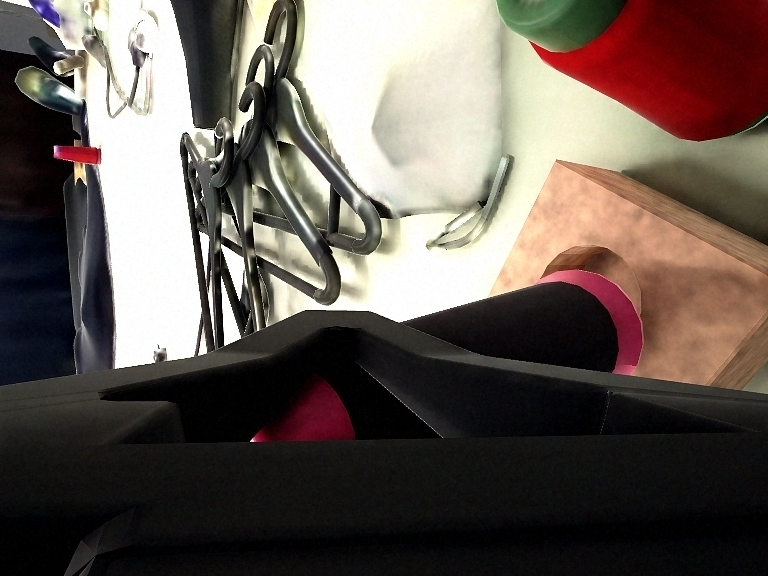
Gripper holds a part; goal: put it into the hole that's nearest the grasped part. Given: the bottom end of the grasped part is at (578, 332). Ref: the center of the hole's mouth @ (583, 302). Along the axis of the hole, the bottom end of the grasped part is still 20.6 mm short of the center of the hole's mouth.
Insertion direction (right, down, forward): [0.81, -0.03, 0.59]
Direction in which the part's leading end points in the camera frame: [0.72, -0.14, 0.68]
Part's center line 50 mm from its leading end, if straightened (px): (466, 349)
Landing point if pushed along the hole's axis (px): (612, 327)
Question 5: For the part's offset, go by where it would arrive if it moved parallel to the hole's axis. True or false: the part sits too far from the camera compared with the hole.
False
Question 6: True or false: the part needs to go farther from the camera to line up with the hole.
True
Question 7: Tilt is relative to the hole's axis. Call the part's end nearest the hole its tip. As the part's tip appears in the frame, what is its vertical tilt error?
Tip tilted up
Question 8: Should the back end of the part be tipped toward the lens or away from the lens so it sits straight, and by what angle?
Away from the lens, 6.6°
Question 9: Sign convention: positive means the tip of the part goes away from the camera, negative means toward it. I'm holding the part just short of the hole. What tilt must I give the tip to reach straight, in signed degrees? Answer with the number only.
-6.6
